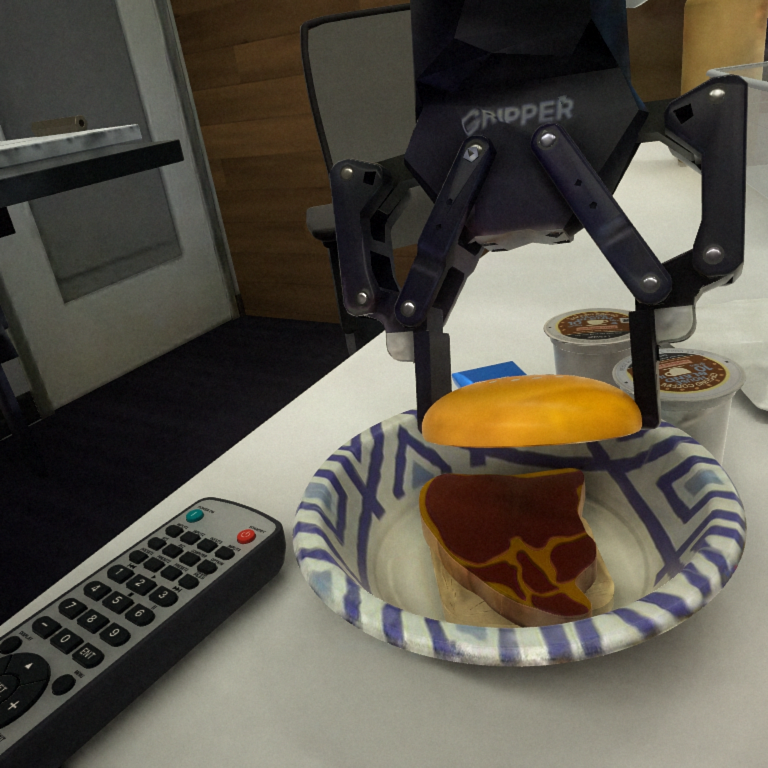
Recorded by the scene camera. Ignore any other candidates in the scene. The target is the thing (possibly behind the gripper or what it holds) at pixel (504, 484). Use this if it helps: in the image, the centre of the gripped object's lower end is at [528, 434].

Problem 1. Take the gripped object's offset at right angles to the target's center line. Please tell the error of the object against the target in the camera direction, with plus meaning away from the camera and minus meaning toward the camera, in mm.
-1 mm

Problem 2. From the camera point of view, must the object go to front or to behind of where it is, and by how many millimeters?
To behind, 1 mm

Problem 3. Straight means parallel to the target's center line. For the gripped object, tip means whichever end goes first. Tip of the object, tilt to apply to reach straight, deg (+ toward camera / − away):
-24°

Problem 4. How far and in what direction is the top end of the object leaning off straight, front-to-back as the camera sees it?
24° away from the camera

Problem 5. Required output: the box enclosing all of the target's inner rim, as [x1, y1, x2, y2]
[317, 397, 710, 625]

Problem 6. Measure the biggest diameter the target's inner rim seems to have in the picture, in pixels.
393 px

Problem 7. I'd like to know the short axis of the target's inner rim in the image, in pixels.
228 px

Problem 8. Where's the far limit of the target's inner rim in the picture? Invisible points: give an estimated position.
[501, 397]

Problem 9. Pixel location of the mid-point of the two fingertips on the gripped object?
[537, 449]

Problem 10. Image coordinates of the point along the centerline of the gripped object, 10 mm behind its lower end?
[527, 404]

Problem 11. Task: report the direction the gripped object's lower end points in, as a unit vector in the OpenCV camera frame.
[0.07, 1.00, 0.03]

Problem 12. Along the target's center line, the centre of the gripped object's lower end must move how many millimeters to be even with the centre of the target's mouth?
20 mm

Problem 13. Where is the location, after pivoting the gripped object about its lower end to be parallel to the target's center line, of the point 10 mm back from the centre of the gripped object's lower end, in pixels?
[527, 408]

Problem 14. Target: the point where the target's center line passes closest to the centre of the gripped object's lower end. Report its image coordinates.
[500, 434]
